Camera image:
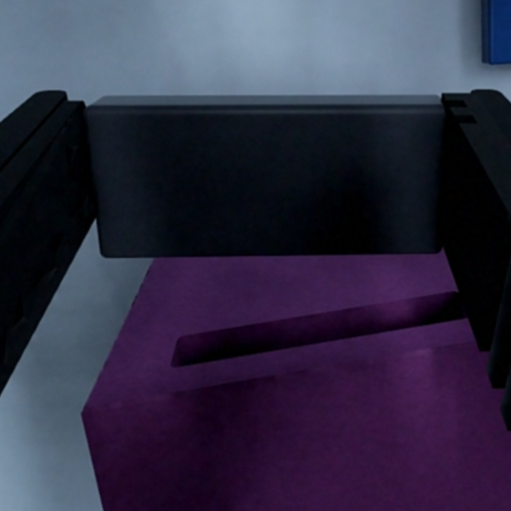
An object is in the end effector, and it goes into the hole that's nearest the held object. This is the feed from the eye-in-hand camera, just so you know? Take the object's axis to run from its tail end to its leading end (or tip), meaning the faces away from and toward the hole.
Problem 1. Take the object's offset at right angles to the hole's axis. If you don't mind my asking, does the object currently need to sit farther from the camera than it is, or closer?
farther

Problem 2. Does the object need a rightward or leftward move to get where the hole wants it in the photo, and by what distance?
Rightward, 5.3 mm

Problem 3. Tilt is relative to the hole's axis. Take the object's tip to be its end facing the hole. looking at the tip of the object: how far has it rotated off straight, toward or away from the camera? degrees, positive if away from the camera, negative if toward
+6°

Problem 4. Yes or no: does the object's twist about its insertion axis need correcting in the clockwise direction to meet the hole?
No

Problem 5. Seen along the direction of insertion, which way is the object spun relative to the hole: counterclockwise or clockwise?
It's spun clockwise.

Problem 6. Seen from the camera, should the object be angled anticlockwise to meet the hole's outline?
Yes

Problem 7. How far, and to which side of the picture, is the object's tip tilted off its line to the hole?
7° to the left
